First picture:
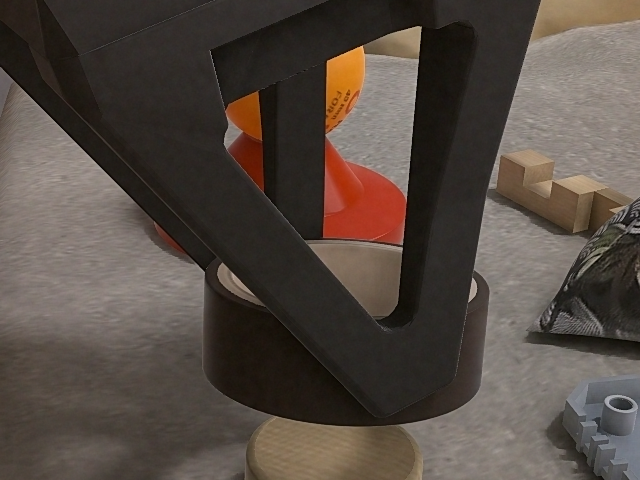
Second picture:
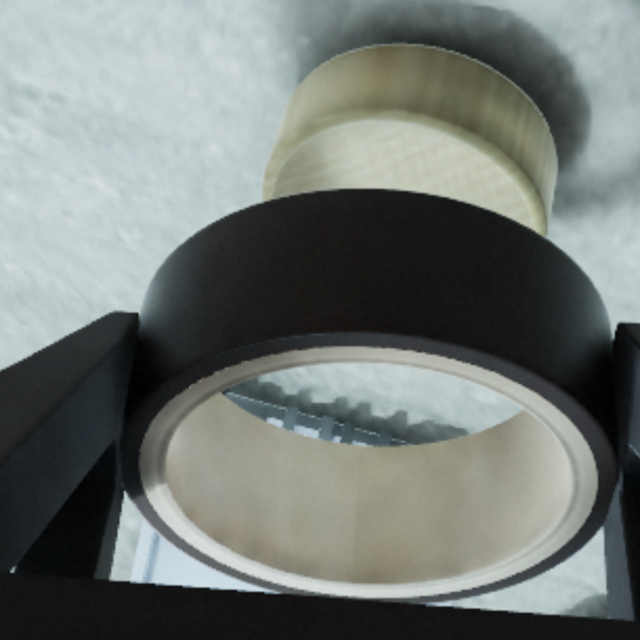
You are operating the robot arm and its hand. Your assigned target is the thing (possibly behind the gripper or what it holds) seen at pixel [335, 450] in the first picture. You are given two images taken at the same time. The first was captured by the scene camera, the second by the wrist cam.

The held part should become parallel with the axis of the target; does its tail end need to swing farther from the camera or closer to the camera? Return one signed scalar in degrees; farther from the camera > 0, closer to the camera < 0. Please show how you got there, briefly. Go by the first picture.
If it were straight, the held part would be seen about 59° from end-on
It's seen about 68° from end-on
Its tail end leans 68 - 59 = 9° farther from the camera, so its leading end points closer to the camera
Answer: -9

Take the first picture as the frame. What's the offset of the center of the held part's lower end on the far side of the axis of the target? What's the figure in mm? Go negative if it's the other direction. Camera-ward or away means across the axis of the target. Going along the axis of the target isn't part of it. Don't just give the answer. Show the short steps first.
The first picture: leading end at (341, 368), target at (335, 450)
The second picture: leading end at (375, 340), target at (401, 220)
Let g be the gap along the axis, d the offset away from the first picture's camera, and s the offset to the right in the first picture
s ≈ 0.1 mm
In the first picture it looks 14.2 mm out along the axis: 0.82 g + 0.57 d = 14.2
In the second picture it looks 0.3 mm across the axis (right is positive): 0.94 d - 0.35 s = 0.3
Solving: g = 17.1 mm, d = 0.4 mm
Answer: 0.4
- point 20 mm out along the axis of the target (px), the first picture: (341, 354)
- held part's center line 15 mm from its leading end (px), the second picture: (368, 465)
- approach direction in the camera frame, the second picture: [0.18, -0.64, 0.75]
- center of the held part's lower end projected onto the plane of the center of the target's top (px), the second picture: (403, 222)
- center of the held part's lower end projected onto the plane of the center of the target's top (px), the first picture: (335, 449)

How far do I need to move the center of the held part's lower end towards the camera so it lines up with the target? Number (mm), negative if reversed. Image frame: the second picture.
0.2

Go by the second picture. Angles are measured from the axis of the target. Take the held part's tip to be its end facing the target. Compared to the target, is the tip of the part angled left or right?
Left.
